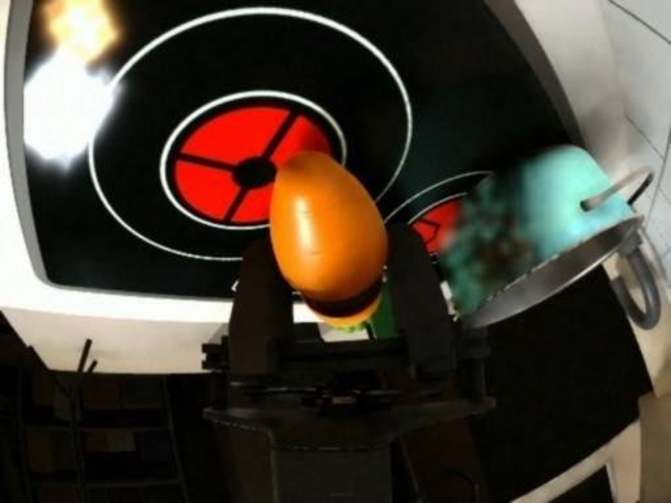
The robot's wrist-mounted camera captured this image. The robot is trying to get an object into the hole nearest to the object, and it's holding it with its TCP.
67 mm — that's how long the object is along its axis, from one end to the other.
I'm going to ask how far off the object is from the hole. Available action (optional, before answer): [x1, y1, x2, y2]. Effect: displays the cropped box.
[230, 130, 530, 430]
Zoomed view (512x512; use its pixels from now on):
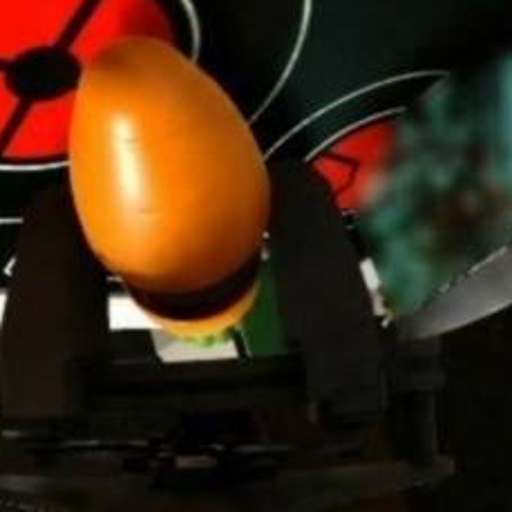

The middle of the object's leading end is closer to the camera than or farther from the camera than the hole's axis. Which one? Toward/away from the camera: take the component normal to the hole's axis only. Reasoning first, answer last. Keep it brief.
Leading end at (191, 242), hole at (188, 252)
Gap along the axis ≈ 9.9 mm
Pushed straight in, it lands at (197, 257)
Its miss has a component of 8.3 px closer to the camera
Scale that way ≈ 3.6 px/mm
Offset = 8.3 / 3.6 = 2.3 mm
Final answer: closer

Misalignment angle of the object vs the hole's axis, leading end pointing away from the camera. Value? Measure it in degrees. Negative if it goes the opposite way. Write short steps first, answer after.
Leading end at (191, 242)
50 mm back along its center line: (150, 125)
If it were straight, that would be at (146, 114)
The difference has a component of 12.1 px closer to the camera
At about 4.96 px/mm, that's 12.1 / 4.96 = 2.4 mm
Its tail end leans asin(2.4 / 50) = 3° that way, so its leading end points farther from the camera
Final answer: 3

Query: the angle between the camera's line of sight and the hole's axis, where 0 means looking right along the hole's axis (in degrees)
24 degrees

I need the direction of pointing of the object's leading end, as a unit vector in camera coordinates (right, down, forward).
[0.14, 0.42, 0.90]
